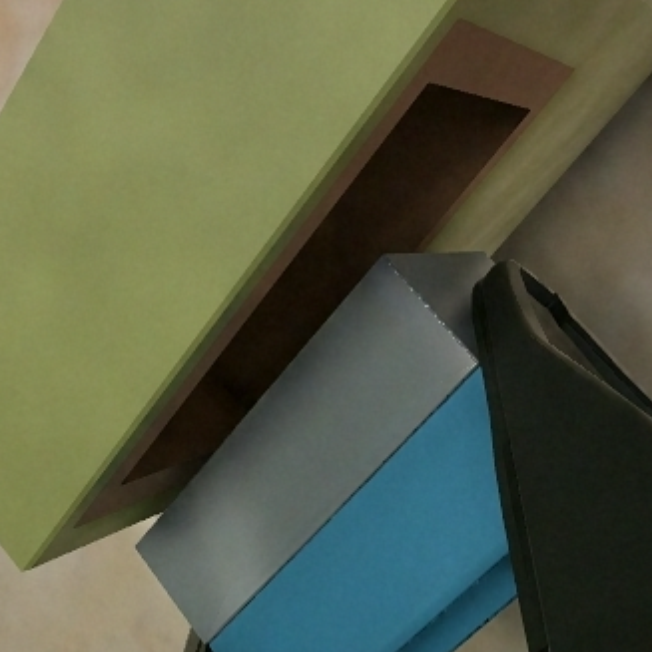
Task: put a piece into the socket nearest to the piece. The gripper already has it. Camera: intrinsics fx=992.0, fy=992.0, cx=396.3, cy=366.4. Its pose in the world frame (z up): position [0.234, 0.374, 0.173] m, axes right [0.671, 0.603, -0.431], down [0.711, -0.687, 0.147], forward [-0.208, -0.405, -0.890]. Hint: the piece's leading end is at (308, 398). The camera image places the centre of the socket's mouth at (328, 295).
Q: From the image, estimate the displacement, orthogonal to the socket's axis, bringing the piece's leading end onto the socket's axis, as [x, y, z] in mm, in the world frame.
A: [0.0, 20.7, 13.8]
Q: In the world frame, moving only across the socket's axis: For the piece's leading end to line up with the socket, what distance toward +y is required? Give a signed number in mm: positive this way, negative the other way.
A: 20.7
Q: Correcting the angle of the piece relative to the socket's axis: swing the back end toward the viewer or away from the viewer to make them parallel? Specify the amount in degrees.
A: away, 2°
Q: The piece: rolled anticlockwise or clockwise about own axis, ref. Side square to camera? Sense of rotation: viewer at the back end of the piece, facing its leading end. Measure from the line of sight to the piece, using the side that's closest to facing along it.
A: anticlockwise
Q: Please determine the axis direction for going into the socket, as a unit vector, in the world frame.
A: [-1.00, 0.00, 0.00]
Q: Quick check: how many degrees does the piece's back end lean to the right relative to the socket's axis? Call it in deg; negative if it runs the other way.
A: -3
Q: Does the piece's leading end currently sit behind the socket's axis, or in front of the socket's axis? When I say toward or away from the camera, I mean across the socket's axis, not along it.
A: behind
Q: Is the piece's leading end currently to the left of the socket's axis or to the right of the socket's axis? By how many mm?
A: left, 12.1 mm
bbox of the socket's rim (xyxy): [118, 82, 531, 486]
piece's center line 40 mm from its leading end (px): (476, 604)
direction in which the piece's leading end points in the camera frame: [-0.63, -0.74, 0.25]
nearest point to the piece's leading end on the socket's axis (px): (343, 311)
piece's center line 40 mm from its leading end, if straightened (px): (486, 594)
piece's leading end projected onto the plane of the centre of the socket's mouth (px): (295, 383)
